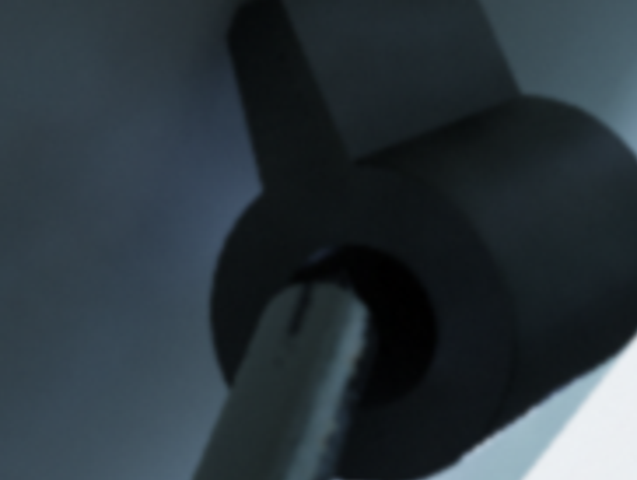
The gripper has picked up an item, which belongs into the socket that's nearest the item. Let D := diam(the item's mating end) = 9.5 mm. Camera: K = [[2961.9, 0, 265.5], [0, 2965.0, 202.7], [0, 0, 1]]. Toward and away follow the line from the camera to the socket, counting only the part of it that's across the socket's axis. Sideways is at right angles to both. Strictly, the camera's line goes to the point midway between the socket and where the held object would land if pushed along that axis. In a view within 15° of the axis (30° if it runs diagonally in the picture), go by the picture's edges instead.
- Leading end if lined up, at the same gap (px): (341, 335)

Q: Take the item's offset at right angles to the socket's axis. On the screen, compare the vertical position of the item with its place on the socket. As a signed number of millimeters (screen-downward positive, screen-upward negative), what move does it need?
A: +4.3 mm

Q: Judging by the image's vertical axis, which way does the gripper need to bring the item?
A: Down
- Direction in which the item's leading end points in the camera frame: [0.17, -0.39, 0.90]
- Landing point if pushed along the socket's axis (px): (357, 268)
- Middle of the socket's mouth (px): (357, 326)
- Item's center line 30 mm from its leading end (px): (280, 446)
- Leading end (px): (341, 276)

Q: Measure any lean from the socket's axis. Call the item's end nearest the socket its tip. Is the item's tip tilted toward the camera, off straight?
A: No.

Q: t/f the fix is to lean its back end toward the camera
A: false
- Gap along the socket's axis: 3.4 mm
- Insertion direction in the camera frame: [0.42, -0.17, 0.89]

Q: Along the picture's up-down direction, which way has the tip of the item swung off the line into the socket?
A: Upward

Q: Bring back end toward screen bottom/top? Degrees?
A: Toward screen top, 18.2°

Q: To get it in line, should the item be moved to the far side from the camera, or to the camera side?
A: To the far side from the camera, 2.4 mm.

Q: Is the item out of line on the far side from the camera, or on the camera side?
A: On the camera side, 2.4 mm.
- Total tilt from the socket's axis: 19.3 degrees
